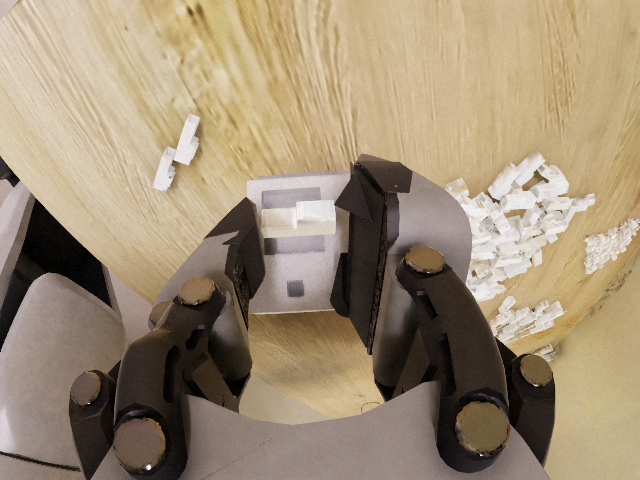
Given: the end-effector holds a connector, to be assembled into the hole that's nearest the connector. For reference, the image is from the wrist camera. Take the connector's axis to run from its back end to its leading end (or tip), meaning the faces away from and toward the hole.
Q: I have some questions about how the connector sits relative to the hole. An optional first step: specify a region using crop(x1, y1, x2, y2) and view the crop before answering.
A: crop(250, 170, 380, 300)
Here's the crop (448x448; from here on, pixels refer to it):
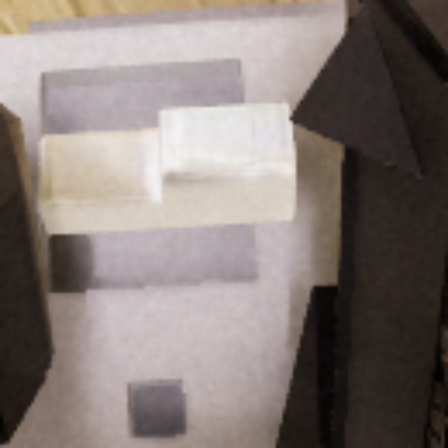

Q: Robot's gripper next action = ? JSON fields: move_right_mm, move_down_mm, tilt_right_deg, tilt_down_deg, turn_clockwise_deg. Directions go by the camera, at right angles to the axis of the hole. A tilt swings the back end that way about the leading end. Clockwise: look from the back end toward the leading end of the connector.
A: {"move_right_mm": -3.7, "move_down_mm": 0.8, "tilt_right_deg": 1, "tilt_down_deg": 17, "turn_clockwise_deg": 0}

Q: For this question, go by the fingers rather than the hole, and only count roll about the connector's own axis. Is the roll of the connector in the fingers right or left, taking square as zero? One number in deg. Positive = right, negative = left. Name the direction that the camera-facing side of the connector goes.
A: -0.2

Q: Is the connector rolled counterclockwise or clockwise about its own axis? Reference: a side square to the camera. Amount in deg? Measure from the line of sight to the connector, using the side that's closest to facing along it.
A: clockwise, 3.8°

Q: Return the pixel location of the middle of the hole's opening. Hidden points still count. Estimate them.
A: (147, 248)

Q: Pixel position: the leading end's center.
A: (168, 193)

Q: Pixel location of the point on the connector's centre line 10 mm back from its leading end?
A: (162, 137)

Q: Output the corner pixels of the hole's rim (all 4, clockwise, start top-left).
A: (41, 217), (252, 203), (257, 280), (43, 293)

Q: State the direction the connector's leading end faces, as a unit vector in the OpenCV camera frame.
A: [0.01, 0.51, 0.86]

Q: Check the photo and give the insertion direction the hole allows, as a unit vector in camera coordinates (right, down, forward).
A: [-0.01, 0.24, 0.97]

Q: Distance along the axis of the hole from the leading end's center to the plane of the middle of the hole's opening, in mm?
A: Hard to tell when looking along the axis: roughly 20 to 34 mm. A side view would help.

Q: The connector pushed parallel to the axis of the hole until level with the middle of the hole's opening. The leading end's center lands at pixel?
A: (177, 242)

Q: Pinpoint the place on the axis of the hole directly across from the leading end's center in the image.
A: (133, 200)
